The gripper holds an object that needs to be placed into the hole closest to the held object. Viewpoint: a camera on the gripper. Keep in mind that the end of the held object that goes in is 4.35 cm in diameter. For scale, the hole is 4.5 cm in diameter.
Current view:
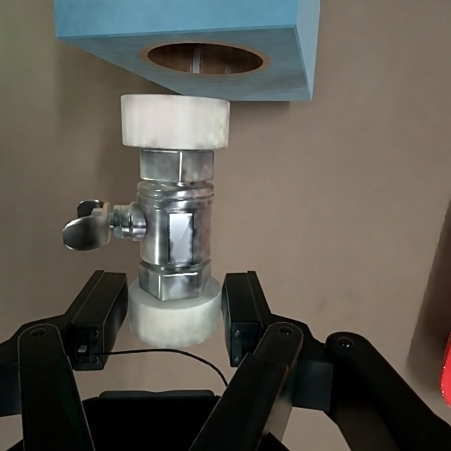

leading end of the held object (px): (176, 99)
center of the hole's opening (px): (205, 61)
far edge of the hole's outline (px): (203, 73)
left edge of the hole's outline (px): (147, 56)
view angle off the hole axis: 76.4°
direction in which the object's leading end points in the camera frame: [0.04, -0.96, -0.27]
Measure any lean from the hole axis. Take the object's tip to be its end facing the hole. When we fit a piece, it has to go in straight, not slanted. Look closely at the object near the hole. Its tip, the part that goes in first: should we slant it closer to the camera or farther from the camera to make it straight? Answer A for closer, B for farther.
B
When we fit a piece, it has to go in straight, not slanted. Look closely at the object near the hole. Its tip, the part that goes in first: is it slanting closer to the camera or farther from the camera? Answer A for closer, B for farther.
A
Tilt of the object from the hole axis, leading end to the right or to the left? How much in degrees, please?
0.4° left
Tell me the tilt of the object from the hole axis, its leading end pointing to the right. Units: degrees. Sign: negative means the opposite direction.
-0.4
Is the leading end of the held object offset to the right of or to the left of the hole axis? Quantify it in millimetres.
11 mm left
